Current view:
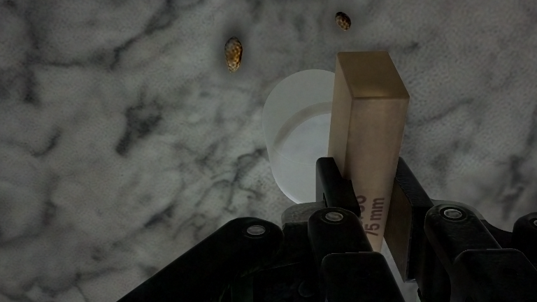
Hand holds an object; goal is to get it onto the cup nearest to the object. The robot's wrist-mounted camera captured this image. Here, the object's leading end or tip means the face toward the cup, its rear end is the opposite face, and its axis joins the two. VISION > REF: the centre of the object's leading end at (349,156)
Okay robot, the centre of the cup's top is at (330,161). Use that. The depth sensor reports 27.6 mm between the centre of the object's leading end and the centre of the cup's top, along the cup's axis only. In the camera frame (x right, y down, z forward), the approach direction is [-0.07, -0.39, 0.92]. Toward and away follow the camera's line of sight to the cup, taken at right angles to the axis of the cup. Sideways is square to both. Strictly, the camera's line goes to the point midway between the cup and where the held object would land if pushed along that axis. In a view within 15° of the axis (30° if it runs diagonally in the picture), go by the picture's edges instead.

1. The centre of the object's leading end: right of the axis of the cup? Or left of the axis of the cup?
right
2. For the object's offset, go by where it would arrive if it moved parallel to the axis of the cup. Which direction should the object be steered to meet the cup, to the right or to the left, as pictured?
It should be steered to the left.
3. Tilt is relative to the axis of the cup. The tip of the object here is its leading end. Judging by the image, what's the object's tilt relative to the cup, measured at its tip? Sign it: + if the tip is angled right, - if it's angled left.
6°
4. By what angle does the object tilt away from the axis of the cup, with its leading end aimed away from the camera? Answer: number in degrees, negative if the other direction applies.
-13
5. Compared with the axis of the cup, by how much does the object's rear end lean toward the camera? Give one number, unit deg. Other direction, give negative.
-13
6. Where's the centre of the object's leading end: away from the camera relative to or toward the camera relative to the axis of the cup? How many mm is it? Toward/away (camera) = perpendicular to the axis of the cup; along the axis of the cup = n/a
12 mm toward
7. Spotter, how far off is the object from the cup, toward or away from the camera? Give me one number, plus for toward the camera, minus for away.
+12 mm
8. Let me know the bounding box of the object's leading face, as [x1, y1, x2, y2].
[319, 49, 388, 239]
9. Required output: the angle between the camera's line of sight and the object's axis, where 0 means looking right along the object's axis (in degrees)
39
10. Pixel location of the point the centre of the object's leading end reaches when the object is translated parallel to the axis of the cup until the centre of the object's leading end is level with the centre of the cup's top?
(334,126)
